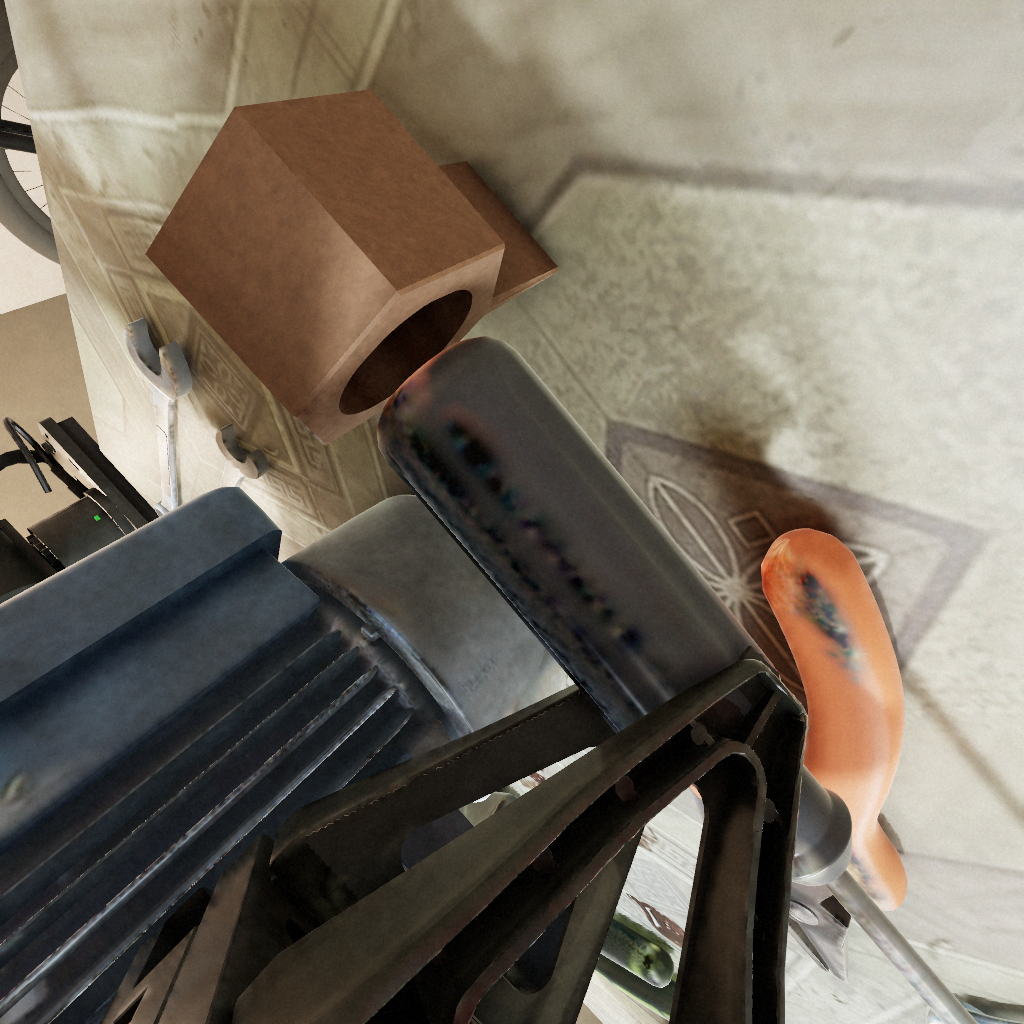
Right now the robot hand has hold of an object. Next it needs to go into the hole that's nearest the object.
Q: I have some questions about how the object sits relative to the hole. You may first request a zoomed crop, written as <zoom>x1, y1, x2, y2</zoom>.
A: <zoom>250, 30, 860, 640</zoom>
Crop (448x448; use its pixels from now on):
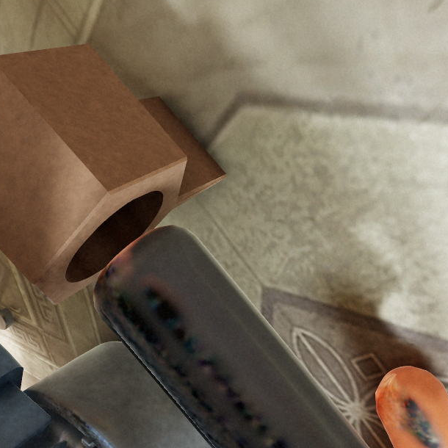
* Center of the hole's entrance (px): (115, 239)
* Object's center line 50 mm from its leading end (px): (267, 421)
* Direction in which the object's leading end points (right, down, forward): [-0.64, -0.77, -0.05]
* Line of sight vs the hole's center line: 75 degrees
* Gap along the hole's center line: 6.1 mm
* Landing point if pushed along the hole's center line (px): (111, 234)
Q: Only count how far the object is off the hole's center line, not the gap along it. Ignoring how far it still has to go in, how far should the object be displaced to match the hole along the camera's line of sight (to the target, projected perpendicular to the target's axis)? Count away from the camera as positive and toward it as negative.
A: +5.1 mm
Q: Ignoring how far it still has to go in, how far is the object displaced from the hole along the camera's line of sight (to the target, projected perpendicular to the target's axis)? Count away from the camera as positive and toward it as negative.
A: -5.1 mm
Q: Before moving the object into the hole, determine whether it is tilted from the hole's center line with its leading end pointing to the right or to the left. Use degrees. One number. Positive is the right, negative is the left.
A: 2
